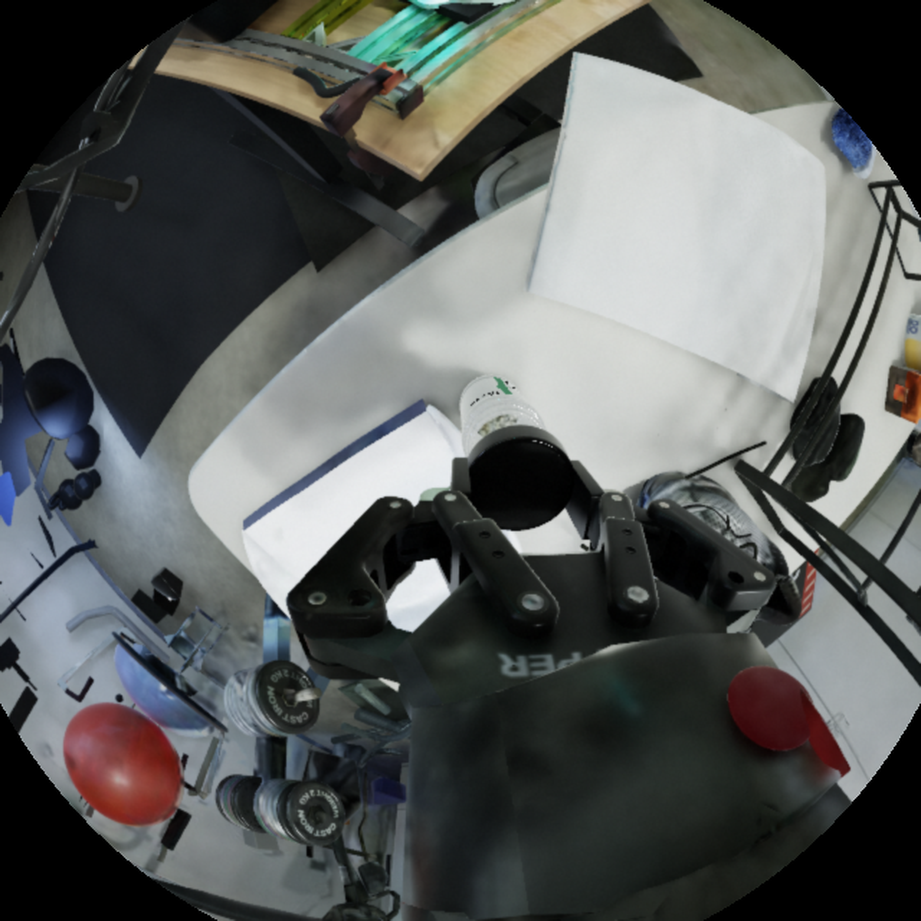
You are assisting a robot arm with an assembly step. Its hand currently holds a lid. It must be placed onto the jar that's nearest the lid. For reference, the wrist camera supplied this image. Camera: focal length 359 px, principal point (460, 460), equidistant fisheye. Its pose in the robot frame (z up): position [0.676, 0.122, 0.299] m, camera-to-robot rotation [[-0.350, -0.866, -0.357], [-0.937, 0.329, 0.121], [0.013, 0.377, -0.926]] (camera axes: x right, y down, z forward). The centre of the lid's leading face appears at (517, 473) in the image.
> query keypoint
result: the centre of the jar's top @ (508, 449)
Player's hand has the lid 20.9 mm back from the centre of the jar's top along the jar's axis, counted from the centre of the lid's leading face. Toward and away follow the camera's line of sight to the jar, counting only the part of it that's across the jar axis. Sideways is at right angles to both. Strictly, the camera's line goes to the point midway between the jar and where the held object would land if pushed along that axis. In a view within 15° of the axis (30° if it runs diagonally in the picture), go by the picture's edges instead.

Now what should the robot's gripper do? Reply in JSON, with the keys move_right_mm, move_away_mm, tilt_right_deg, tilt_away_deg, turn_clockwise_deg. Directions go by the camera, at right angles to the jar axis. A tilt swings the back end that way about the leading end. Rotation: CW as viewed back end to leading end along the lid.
{"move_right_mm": 0.2, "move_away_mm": -4.5, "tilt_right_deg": 4, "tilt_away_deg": -6, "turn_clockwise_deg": 0}

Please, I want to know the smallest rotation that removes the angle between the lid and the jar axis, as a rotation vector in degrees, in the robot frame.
[4, 6, 0]

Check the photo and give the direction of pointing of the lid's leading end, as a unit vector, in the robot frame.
[0.10, -0.07, -0.99]

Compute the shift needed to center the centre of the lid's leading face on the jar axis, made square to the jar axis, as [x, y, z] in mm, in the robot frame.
[4.5, 0.0, 0.0]

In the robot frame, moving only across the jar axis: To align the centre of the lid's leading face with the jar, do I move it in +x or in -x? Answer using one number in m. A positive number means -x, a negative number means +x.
-0.004

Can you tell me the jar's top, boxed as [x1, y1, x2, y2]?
[467, 409, 548, 486]

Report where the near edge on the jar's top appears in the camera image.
(493, 411)

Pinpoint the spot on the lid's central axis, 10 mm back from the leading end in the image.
(520, 485)

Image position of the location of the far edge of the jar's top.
(521, 483)

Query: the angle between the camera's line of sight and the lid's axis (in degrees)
32

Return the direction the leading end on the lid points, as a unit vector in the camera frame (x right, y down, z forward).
[0.02, -0.49, 0.87]

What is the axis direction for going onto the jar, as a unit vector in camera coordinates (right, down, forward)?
[-0.01, -0.38, 0.93]

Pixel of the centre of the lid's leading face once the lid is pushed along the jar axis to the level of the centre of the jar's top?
(511, 457)
